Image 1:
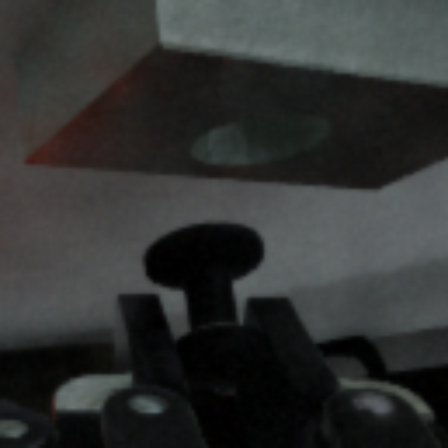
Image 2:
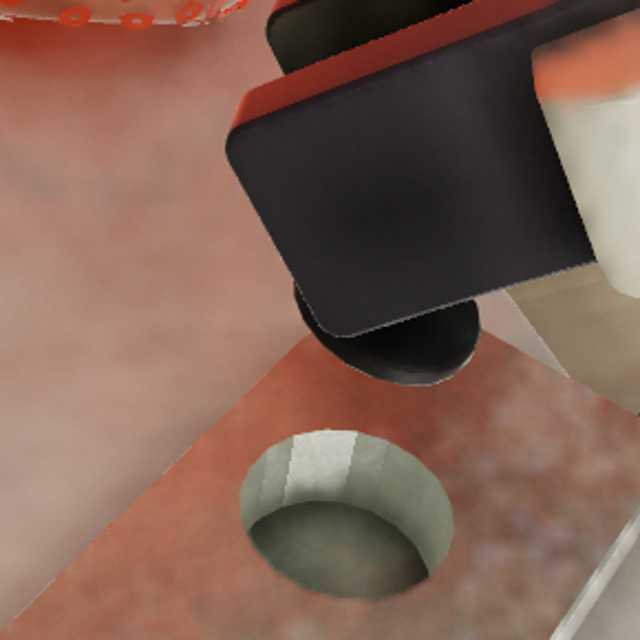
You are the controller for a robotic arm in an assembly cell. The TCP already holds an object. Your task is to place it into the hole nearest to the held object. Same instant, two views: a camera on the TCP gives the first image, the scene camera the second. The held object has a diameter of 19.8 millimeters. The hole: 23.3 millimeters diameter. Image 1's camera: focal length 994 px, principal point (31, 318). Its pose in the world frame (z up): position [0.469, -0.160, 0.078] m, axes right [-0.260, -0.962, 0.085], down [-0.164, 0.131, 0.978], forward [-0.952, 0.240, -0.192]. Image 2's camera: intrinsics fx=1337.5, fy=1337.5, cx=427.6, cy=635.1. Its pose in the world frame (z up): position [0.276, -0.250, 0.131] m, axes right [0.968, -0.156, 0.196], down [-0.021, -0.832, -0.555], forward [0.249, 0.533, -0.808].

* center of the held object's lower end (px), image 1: (202, 249)
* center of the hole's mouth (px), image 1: (260, 141)
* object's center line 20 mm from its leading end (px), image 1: (220, 361)
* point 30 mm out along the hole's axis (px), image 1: (283, 315)
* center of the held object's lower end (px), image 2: (382, 314)
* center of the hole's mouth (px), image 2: (348, 511)
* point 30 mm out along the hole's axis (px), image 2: (397, 301)
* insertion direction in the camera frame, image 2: [-0.20, 0.55, 0.81]
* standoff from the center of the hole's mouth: 18 mm
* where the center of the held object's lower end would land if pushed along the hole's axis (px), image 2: (356, 430)
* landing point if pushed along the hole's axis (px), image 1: (189, 148)
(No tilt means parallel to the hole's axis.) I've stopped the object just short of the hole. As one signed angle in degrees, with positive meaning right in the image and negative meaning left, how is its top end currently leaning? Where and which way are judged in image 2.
12.0°
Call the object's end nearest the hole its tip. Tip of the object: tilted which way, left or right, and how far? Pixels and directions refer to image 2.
12.0° to the left
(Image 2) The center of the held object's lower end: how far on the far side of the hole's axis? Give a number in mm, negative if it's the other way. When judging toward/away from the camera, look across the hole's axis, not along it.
12
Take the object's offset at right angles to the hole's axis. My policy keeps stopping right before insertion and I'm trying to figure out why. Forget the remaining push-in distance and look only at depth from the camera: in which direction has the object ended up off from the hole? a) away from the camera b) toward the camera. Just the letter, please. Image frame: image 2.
a
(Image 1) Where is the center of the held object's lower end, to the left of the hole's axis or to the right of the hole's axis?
left
